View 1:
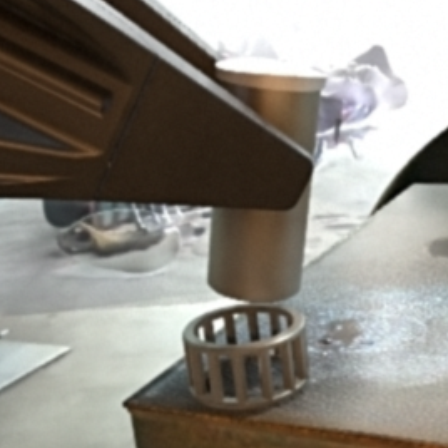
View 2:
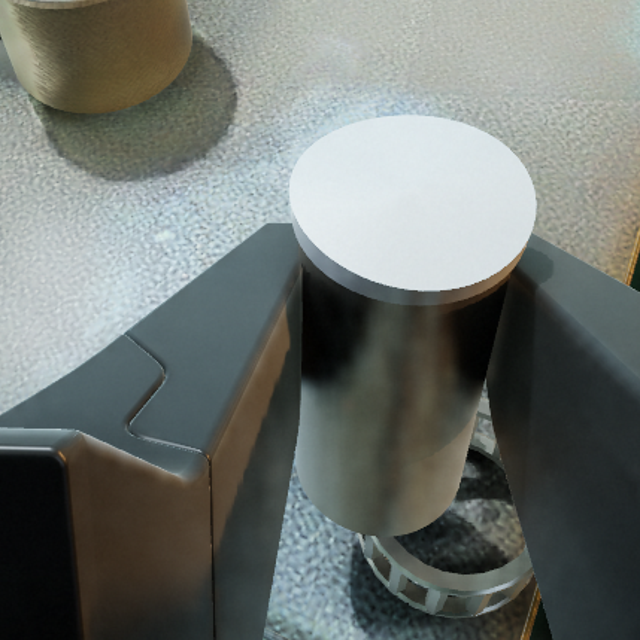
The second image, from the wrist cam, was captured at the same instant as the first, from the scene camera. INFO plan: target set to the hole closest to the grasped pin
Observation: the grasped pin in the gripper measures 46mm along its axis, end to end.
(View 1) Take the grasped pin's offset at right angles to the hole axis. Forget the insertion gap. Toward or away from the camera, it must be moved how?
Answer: Toward the camera
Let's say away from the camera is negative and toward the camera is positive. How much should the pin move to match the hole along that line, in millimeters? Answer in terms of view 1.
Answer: +9.7 mm
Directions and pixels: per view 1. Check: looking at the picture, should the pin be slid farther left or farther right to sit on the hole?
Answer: Farther left
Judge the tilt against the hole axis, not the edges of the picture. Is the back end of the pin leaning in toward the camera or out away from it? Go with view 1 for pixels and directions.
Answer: toward
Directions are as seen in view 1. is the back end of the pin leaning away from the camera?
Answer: no
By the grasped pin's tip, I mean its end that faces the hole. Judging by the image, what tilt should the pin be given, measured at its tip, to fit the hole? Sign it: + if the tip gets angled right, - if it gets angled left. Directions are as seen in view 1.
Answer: 10.4°
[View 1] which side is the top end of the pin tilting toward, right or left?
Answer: right
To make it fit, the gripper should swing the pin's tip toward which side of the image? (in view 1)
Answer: Right
